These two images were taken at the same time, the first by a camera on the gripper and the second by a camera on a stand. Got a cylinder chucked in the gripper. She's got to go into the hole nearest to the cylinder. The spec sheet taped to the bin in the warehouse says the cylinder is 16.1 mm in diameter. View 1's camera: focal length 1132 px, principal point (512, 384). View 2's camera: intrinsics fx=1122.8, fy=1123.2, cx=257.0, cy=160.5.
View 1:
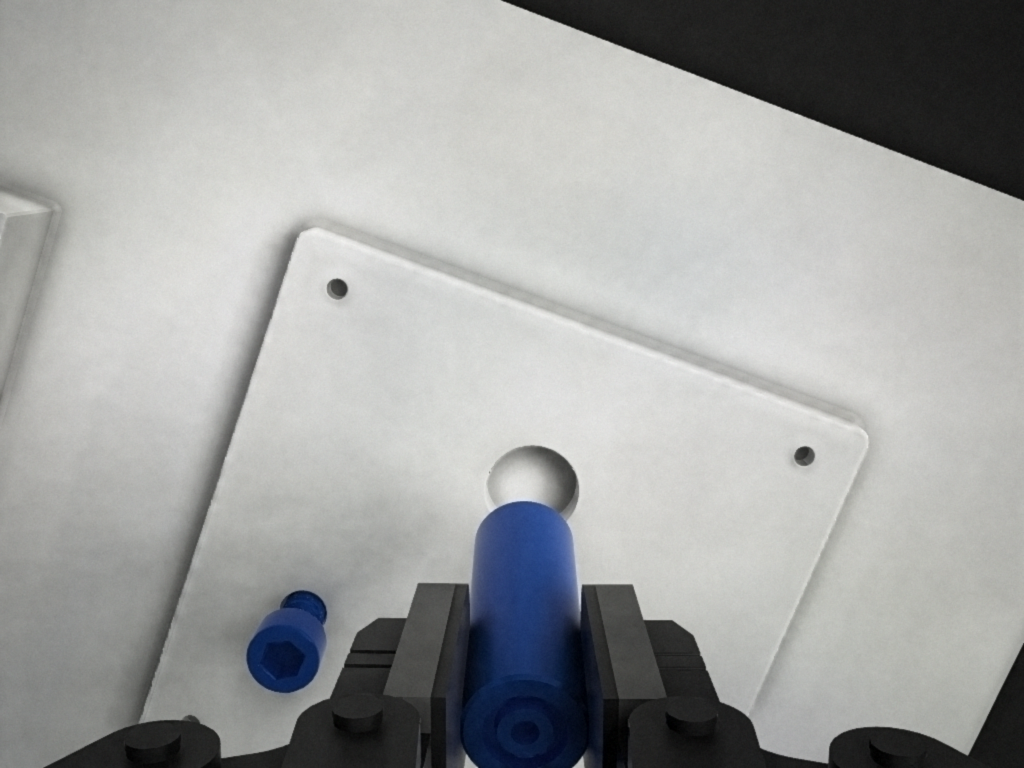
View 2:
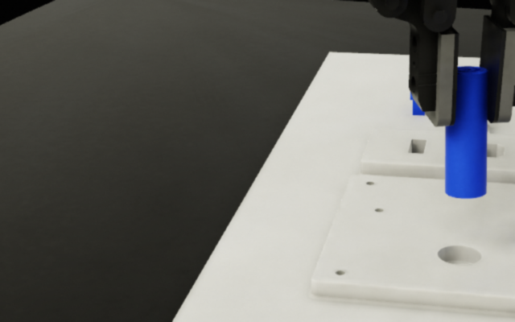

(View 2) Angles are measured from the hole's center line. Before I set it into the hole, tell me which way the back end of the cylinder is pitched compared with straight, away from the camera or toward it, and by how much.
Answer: Away from the camera by 7.2°
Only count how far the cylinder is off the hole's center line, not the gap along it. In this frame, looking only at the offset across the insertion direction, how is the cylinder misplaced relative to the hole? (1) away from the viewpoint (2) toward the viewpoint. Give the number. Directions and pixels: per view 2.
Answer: 1
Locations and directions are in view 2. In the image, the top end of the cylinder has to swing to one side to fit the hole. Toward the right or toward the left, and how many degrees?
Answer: Toward the right, 2.2°
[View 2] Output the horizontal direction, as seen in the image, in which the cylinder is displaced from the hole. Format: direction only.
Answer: right
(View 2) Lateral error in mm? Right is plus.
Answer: 1.2 mm
